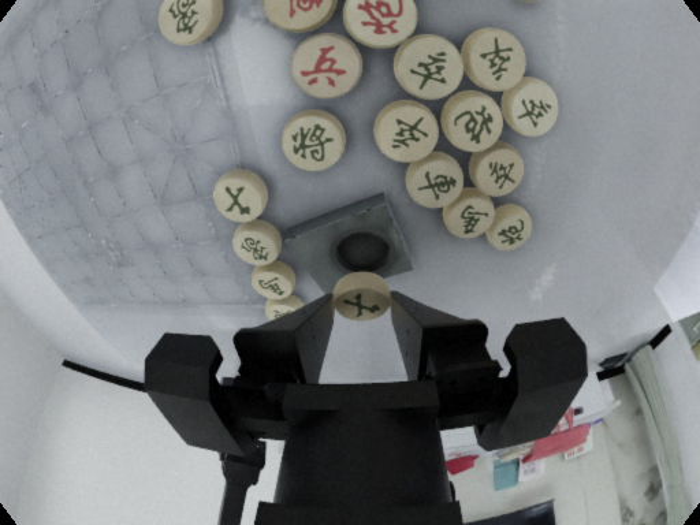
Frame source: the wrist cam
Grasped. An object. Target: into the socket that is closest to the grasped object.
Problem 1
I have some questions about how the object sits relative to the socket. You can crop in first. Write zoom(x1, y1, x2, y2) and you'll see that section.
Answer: zoom(300, 180, 440, 320)
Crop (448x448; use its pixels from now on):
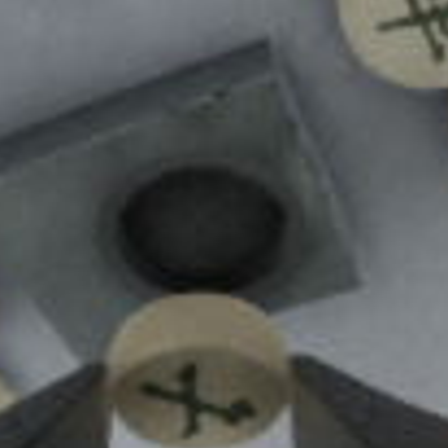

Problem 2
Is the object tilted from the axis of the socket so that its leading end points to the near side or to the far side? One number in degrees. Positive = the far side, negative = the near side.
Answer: -0.5

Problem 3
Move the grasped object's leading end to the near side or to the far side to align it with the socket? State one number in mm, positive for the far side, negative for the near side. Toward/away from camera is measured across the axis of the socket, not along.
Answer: -5.2

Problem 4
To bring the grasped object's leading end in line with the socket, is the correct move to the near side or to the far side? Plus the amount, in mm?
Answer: 5.2 mm to the near side

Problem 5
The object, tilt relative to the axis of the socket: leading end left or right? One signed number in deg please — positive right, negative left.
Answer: -0.5
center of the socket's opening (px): (202, 236)
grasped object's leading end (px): (198, 350)
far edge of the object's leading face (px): (198, 403)
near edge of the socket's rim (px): (201, 166)
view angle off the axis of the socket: 42.0°
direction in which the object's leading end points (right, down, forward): [0.02, -0.70, 0.72]
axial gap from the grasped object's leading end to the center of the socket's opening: 28.6 mm
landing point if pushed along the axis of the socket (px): (198, 253)
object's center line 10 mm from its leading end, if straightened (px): (198, 389)
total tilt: 0.7°
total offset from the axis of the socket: 5.3 mm
